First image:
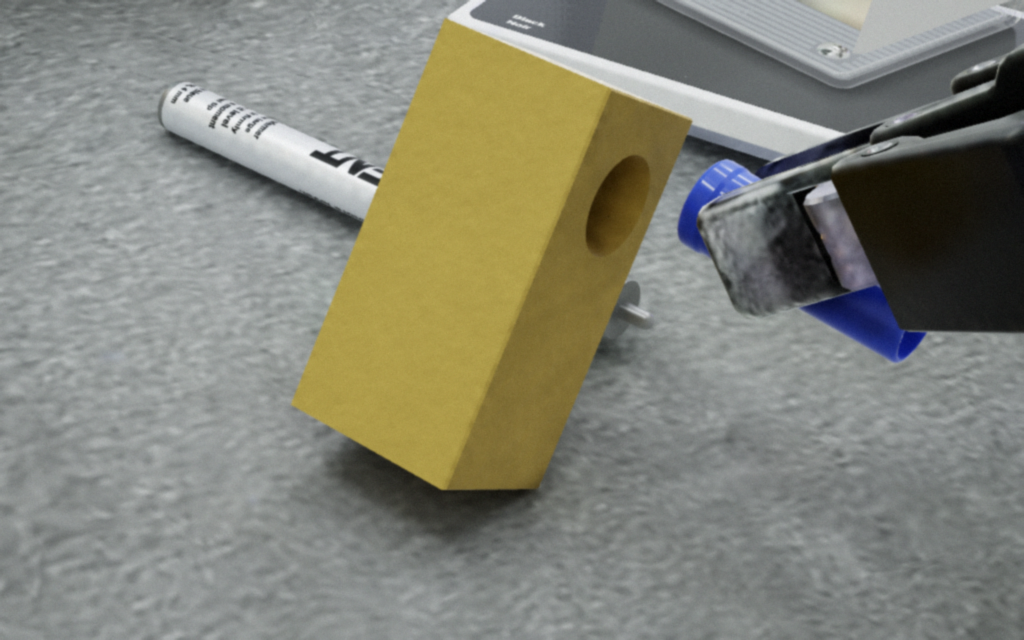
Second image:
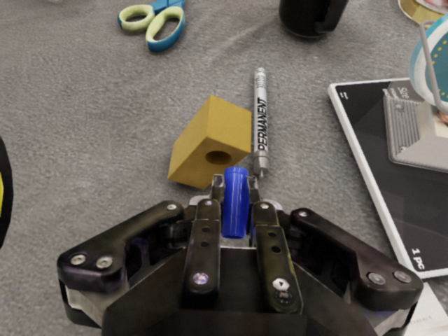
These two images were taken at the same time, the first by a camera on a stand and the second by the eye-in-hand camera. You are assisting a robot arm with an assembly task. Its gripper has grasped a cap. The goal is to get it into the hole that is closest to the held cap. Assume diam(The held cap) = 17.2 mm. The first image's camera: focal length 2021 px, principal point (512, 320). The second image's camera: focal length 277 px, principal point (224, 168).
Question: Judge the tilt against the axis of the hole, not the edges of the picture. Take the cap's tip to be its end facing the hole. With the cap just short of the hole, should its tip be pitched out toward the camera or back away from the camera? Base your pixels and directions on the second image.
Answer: Back away from the camera

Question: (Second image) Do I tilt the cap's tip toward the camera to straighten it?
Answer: No.

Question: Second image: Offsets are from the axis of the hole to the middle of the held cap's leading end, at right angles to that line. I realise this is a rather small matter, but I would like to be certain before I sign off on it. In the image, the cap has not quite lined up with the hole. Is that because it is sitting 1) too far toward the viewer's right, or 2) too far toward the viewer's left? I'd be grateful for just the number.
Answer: 1
